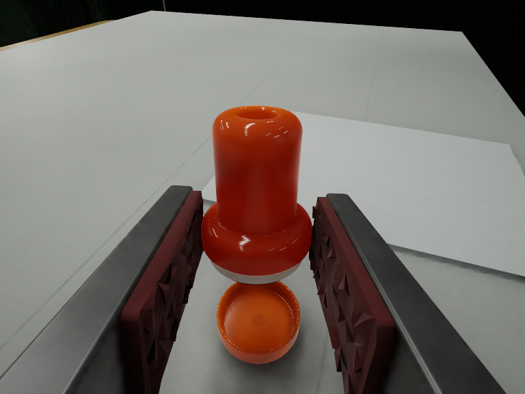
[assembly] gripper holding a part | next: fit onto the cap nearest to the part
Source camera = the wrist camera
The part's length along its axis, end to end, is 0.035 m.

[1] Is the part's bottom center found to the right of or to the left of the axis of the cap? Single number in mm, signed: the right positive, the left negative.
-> 0
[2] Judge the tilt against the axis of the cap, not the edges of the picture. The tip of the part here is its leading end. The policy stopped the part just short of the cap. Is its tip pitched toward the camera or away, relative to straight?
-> Its tip is pitched toward the camera.
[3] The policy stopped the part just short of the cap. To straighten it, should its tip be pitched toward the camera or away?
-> Its tip should be pitched away from the camera.
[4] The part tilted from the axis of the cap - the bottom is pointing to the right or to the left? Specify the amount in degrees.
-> Left, 1°
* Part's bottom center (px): [256, 255]
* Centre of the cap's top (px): [258, 310]
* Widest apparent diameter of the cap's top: 85 px
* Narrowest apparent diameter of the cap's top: 78 px
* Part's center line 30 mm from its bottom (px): [257, 139]
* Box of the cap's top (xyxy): [216, 275, 300, 353]
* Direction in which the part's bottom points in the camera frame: [-0.01, 0.87, 0.50]
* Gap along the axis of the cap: 25 mm
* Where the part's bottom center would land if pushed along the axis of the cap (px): [257, 309]
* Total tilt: 10°
